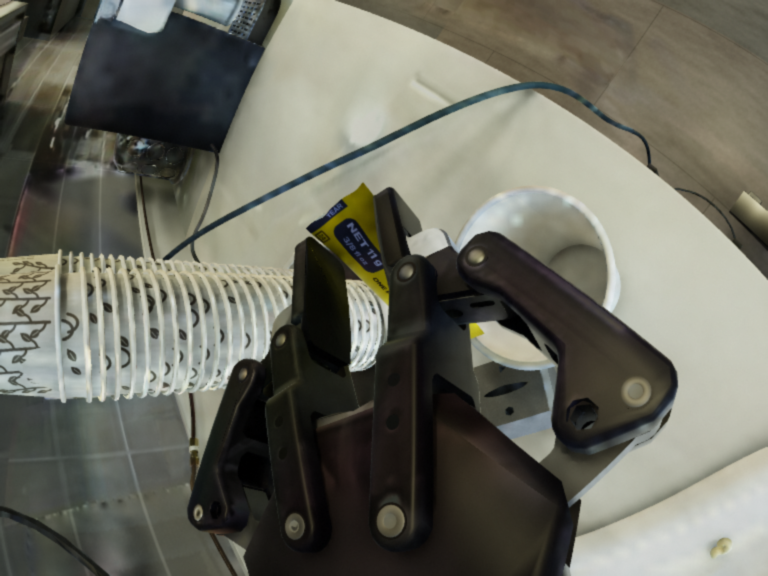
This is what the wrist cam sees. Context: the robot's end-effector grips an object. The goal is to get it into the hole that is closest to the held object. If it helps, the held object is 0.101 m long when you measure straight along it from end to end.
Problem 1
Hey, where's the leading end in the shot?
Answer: (458, 343)
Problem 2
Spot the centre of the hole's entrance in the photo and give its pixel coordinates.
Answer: (505, 389)
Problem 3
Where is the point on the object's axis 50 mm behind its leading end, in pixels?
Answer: (407, 285)
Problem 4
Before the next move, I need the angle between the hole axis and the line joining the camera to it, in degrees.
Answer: 27°
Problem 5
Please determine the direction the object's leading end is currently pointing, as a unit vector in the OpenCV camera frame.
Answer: [0.56, 0.58, 0.60]
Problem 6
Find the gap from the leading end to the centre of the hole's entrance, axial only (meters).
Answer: 0.068 m
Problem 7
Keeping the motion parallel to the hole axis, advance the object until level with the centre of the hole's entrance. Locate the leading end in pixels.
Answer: (501, 386)
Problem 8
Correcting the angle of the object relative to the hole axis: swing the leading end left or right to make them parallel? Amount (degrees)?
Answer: left, 1°
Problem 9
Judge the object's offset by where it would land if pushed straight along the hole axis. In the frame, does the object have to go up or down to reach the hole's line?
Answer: It has to go down in the frame.
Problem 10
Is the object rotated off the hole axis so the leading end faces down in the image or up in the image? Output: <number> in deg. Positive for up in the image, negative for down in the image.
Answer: -4
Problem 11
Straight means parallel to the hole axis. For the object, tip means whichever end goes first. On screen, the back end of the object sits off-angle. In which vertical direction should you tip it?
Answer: Down
